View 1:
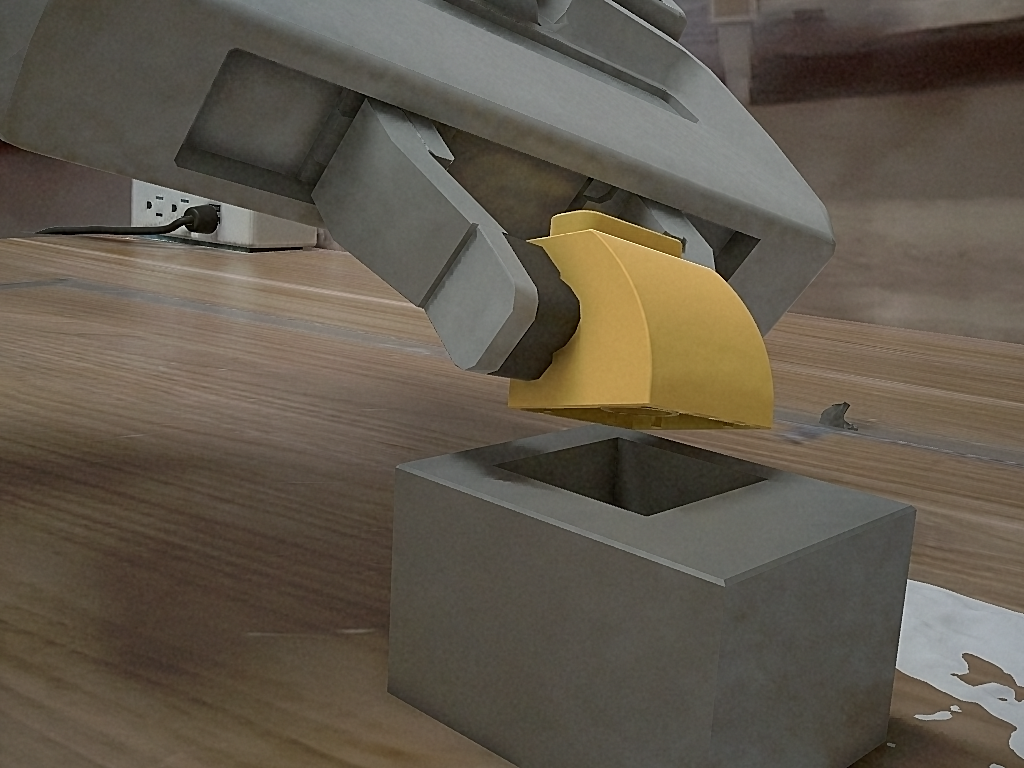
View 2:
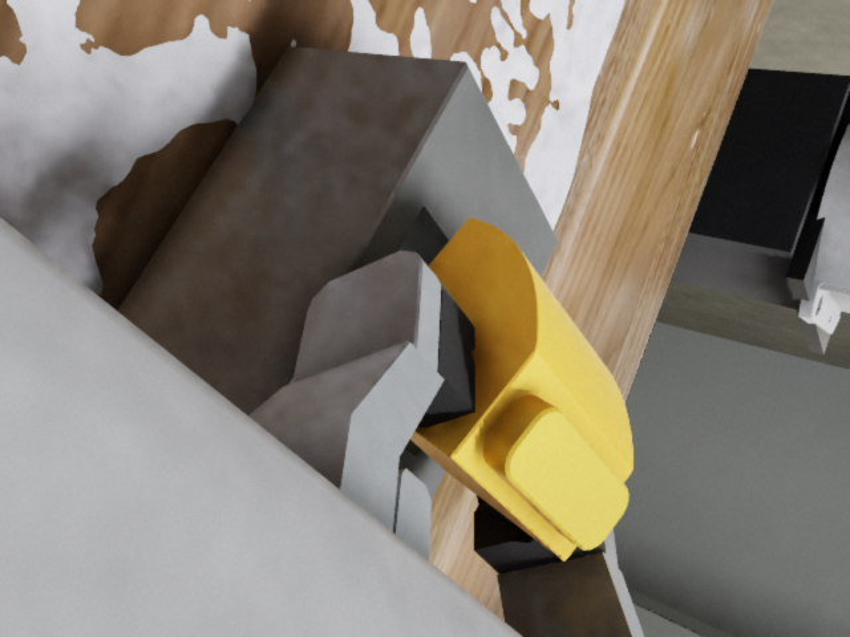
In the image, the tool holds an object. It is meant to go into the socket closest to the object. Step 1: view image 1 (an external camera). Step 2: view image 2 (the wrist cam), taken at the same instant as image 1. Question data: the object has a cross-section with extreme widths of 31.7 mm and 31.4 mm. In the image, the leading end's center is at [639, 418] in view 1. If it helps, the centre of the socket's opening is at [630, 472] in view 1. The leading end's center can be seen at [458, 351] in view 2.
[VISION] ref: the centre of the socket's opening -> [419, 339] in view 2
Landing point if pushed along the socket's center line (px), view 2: [414, 337]
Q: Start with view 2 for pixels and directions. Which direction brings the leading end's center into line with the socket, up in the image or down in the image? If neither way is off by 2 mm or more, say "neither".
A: neither
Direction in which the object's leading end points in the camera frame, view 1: [-0.09, 0.99, -0.12]
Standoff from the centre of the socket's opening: 8.9 mm
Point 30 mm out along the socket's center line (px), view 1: [644, 294]
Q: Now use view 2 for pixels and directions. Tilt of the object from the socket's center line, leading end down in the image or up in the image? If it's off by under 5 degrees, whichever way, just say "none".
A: Up
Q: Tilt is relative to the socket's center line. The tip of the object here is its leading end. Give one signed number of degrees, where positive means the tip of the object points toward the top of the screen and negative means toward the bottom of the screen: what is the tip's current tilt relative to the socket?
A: 7
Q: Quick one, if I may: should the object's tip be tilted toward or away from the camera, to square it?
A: Toward
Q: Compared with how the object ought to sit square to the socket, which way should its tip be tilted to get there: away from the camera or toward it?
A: Toward it
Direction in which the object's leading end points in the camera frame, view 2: [-0.56, -0.29, 0.77]
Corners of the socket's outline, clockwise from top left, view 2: [423, 205], [494, 303], [416, 457], [323, 386]
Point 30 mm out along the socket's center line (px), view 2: [578, 392]
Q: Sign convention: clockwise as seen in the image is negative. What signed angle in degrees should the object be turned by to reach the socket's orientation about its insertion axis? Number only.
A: 4
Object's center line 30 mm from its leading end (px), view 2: [591, 425]
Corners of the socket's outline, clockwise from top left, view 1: [491, 465], [617, 437], [769, 479], [646, 516]
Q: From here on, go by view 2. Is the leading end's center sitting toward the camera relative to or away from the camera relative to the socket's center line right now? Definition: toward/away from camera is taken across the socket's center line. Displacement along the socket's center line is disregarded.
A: Toward
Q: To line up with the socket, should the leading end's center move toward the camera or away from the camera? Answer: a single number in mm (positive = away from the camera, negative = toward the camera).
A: 1.7
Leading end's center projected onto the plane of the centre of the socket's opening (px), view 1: [635, 470]
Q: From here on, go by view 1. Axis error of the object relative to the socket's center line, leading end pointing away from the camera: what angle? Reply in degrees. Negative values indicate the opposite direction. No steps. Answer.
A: -19
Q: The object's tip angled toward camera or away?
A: toward
